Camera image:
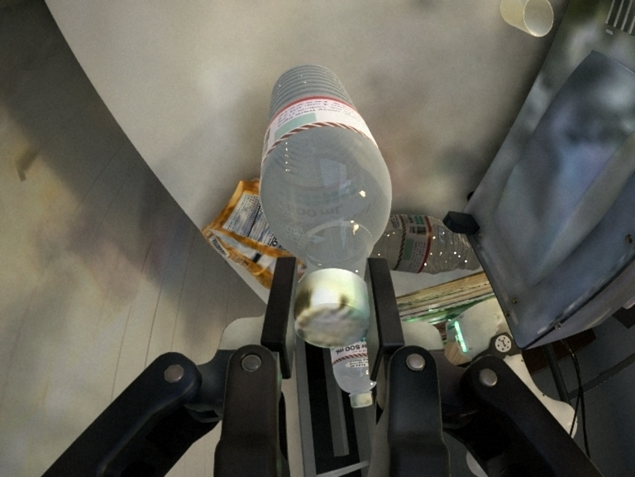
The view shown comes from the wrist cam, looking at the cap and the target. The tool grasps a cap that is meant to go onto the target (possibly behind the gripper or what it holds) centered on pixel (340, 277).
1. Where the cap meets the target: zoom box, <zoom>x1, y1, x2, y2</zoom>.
<zoom>260, 220, 400, 360</zoom>
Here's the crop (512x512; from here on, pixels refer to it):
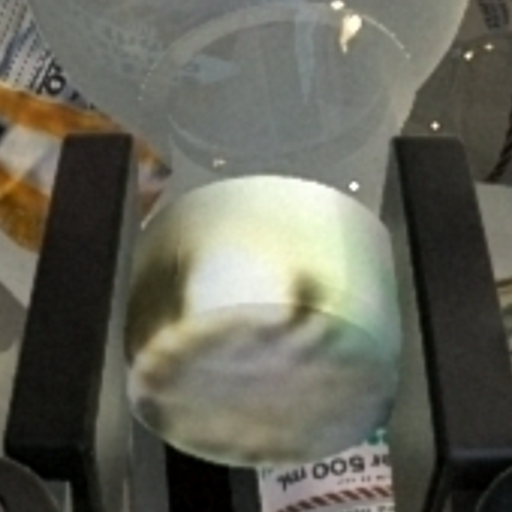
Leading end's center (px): (264, 281)
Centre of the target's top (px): (295, 209)
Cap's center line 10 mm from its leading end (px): (263, 358)
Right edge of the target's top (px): (414, 190)
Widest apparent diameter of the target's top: 242 px
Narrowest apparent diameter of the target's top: 135 px
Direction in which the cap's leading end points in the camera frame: [0.04, -0.56, 0.82]
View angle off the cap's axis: 46°
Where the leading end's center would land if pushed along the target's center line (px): (257, 230)
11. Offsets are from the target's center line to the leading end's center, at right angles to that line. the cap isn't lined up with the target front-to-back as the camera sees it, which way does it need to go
forward, toward the camera
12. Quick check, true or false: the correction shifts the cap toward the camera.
True
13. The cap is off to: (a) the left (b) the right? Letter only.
a
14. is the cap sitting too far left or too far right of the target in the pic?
too far left
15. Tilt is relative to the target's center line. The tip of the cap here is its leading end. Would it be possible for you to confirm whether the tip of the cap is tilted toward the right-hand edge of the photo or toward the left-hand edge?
It is tilted toward the right-hand edge.
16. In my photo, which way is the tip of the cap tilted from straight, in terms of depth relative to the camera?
Away from the camera
